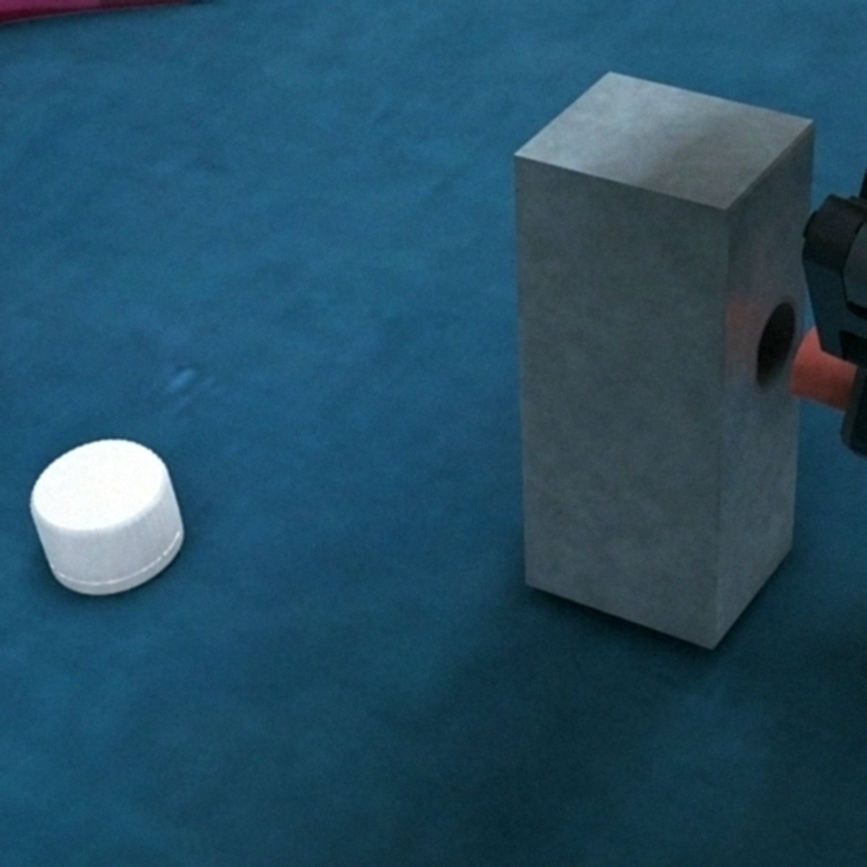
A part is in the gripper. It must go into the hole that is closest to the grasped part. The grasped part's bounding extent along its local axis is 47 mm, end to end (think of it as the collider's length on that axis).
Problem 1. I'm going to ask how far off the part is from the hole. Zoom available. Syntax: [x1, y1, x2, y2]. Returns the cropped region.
[687, 290, 867, 470]
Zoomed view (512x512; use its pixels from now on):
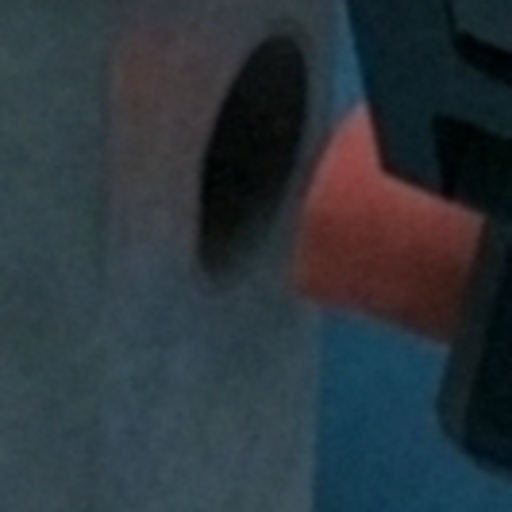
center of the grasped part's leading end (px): [341, 200]
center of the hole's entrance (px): [252, 153]
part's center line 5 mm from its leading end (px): [404, 222]
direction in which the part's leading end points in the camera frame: [-0.84, -0.33, 0.43]
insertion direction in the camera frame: [-0.85, -0.28, 0.45]
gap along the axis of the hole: 7.0 mm
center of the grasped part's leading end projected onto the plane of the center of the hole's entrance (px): [252, 175]
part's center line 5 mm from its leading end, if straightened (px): [405, 219]
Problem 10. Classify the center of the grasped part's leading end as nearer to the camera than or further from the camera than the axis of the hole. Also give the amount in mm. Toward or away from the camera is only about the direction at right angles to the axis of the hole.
further, 1.4 mm
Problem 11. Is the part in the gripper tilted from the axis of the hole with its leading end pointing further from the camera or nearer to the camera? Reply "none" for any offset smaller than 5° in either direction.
none
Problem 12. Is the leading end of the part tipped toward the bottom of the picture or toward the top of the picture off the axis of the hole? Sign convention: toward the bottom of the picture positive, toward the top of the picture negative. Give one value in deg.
-3
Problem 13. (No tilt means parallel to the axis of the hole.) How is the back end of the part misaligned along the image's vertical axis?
Tilted down
